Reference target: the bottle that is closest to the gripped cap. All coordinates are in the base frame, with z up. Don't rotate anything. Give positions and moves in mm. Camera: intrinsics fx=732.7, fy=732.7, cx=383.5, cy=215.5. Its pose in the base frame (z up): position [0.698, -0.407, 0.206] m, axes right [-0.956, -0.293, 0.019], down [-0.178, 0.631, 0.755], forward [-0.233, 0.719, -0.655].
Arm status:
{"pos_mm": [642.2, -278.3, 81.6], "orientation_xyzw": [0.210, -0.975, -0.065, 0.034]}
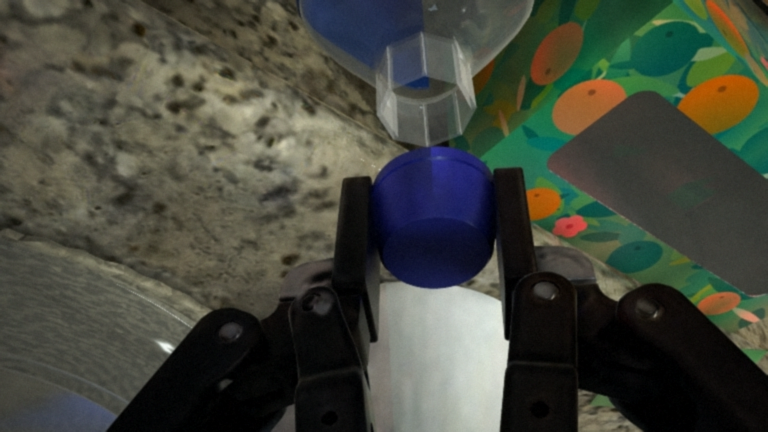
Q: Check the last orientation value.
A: [0.210, -0.975, -0.065, 0.034]
